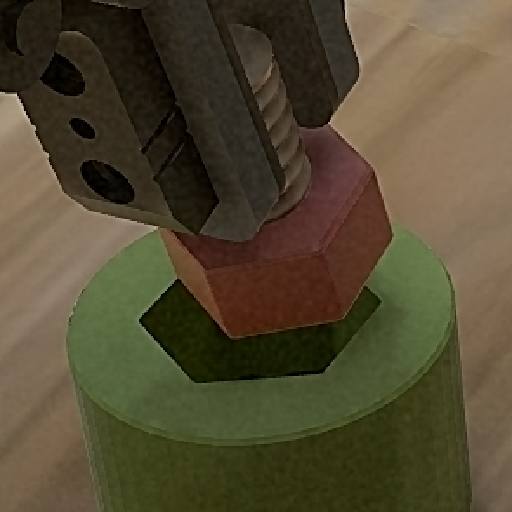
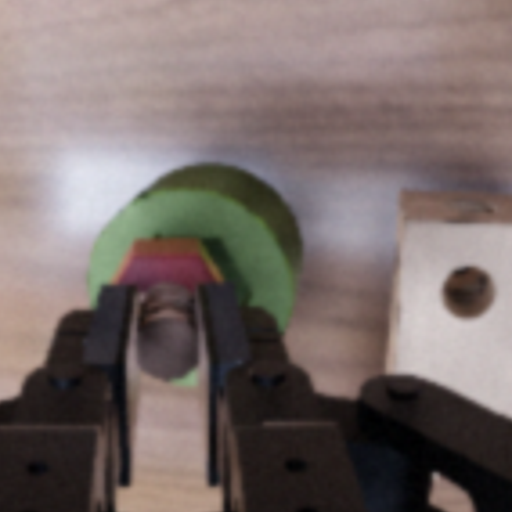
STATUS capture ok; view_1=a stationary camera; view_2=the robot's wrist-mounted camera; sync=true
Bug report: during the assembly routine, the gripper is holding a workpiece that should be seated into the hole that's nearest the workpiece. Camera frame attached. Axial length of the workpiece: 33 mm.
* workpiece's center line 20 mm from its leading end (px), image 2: (167, 324)
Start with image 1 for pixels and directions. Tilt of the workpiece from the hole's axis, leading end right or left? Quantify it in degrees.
8 degrees right
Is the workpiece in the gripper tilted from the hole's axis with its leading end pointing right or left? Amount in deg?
8 degrees right
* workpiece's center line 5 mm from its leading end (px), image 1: (275, 229)
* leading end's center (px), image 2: (167, 289)
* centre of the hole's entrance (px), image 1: (259, 311)
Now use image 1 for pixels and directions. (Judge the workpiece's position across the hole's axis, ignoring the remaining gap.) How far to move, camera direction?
1.0 mm toward the camera.
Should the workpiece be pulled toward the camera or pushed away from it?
pulled
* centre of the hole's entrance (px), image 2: (187, 291)
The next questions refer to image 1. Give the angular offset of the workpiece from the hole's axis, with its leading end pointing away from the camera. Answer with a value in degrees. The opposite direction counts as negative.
10
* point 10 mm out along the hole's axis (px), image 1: (249, 242)
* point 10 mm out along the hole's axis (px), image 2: (178, 307)
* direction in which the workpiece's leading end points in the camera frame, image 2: [-0.02, -0.24, 0.97]
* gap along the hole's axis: 6.2 mm
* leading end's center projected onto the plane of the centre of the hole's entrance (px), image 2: (173, 280)
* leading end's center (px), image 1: (285, 258)
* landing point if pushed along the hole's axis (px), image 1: (291, 301)
